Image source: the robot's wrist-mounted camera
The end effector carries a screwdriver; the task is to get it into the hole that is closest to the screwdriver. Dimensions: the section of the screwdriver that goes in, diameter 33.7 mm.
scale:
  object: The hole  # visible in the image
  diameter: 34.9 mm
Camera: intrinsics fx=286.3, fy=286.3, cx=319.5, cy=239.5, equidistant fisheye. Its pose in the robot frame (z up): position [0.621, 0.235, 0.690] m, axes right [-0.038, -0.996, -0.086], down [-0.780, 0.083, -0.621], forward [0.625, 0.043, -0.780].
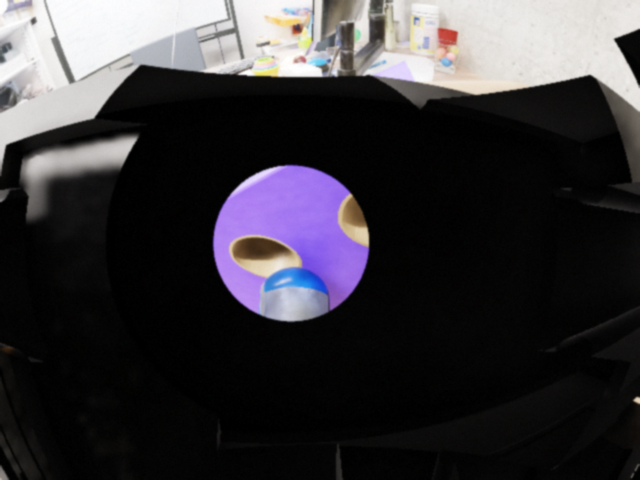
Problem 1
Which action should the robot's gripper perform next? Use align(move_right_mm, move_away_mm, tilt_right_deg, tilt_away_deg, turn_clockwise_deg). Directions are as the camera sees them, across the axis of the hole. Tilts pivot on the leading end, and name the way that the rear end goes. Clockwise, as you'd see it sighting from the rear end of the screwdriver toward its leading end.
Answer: align(-15.8, -1.0, -11, 0, 0)

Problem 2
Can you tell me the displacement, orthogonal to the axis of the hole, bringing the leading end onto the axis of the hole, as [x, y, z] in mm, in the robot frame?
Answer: [2.4, 14.4, 6.1]

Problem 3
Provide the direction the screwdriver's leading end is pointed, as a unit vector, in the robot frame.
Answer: [1.00, 0.01, 0.06]

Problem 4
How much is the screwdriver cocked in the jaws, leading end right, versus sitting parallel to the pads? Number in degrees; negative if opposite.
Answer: +1

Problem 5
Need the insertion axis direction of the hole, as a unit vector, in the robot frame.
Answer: [0.99, -0.17, 0.00]

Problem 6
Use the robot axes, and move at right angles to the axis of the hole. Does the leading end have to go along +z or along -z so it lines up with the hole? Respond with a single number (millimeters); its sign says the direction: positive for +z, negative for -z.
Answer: +6.1

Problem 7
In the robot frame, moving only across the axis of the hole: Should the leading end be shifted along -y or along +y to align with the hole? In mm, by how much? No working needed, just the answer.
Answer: +y, 14.4 mm

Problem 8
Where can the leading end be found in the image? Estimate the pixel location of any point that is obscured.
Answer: [293, 272]

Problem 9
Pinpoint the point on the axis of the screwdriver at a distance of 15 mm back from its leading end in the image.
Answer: [294, 300]

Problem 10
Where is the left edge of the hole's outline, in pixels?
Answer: [231, 250]

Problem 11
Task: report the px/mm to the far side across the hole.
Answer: 1.0

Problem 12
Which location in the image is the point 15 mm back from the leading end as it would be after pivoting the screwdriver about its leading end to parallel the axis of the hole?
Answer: [288, 299]

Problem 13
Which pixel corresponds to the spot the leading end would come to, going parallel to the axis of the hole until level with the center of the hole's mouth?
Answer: [294, 267]

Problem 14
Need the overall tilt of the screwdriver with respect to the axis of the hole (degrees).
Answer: 11°
